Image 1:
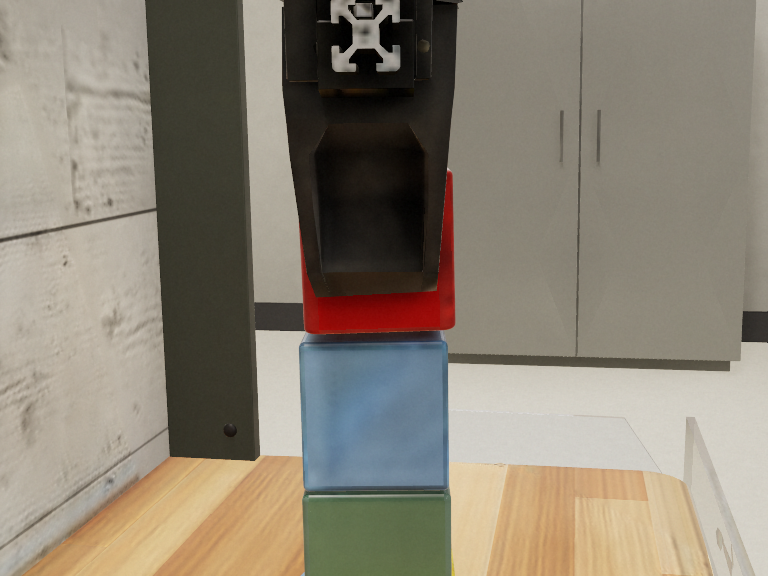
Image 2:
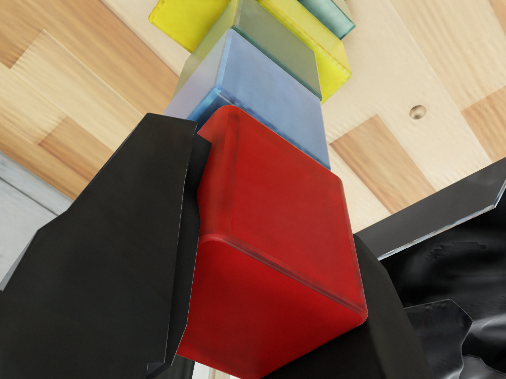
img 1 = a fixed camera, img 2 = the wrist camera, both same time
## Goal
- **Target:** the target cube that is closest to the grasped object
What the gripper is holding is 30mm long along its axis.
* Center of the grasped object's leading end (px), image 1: (380, 316)
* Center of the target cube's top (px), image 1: (374, 327)
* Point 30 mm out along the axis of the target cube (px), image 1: (372, 180)
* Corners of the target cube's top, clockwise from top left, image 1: (311, 314), (442, 313), (448, 341), (297, 343)
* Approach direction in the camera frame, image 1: [0.02, 0.99, 0.16]
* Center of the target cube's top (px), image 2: (231, 177)
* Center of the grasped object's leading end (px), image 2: (243, 188)
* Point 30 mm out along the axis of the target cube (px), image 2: (216, 302)
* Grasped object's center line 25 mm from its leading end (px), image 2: (236, 294)
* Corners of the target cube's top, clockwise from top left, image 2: (215, 84), (334, 172), (243, 246), (133, 182)
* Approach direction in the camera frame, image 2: [0.04, -0.64, 0.76]
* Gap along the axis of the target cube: 2.7 mm
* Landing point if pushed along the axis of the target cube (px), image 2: (244, 179)
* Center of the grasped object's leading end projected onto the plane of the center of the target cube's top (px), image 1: (380, 329)
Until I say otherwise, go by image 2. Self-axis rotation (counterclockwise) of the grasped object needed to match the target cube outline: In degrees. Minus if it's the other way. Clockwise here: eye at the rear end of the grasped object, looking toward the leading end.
-1
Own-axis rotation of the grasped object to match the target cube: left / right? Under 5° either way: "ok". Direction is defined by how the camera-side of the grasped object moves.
ok
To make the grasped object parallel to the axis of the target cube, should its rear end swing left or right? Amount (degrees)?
Left, 1°
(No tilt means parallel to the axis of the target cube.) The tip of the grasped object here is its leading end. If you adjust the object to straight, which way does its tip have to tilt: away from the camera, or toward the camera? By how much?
Away from the camera, 2 degrees
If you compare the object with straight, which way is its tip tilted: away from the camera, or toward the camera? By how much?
Toward the camera, 2 degrees
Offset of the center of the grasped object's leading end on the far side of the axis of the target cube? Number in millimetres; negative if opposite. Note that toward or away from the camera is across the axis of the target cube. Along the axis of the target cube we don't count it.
0.2
